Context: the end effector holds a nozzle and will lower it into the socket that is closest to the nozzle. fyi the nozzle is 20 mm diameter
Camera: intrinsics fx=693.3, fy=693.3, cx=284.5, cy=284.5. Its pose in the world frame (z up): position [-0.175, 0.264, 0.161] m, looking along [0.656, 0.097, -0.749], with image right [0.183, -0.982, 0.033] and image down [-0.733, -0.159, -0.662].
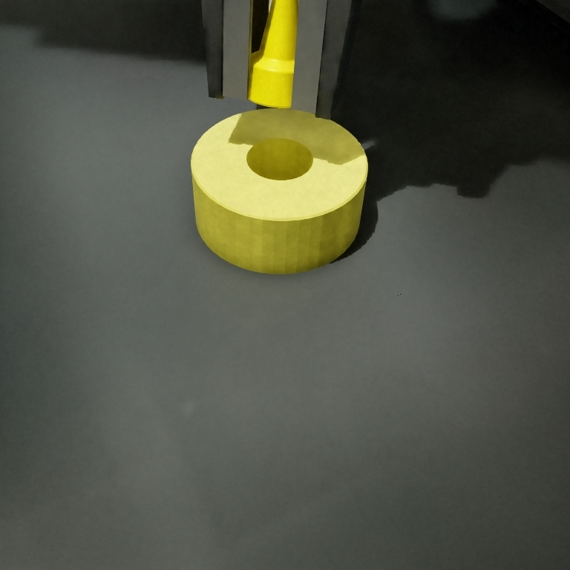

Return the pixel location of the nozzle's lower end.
(276, 97)

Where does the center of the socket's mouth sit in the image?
(279, 158)

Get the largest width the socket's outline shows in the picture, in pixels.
67

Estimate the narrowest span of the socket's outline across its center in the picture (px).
42

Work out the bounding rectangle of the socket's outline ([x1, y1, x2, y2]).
[246, 138, 313, 180]

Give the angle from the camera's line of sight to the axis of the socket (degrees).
51.8

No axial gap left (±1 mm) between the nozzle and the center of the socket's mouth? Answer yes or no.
no

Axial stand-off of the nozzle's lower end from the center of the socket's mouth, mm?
16.6 mm

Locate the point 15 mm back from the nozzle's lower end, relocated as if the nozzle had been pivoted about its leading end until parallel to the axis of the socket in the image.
(278, 52)

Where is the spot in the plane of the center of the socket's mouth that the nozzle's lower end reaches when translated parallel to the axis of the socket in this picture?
(275, 141)

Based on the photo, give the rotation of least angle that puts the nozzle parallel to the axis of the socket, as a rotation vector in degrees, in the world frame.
[-1, -14, 0]

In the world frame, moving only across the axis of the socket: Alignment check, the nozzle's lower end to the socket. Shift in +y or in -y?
-y

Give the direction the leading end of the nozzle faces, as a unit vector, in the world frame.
[-0.24, 0.01, -0.97]

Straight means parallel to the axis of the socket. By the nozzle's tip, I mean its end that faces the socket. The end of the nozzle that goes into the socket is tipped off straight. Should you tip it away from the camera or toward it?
away

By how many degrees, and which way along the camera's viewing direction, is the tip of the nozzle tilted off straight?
13.8° toward the camera

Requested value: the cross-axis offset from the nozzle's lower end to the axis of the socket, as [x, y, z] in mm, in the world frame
[-8.4, -3.0, 0.0]

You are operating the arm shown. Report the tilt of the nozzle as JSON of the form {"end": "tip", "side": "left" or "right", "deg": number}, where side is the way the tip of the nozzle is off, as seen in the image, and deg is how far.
{"end": "tip", "side": "left", "deg": 3.2}

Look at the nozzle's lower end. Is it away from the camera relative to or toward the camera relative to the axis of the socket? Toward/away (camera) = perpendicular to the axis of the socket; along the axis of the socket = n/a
away

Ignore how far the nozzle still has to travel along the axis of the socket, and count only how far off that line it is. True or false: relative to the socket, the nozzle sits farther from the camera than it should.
True

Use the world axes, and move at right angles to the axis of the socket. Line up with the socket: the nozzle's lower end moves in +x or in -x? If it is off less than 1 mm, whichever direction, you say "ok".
-x
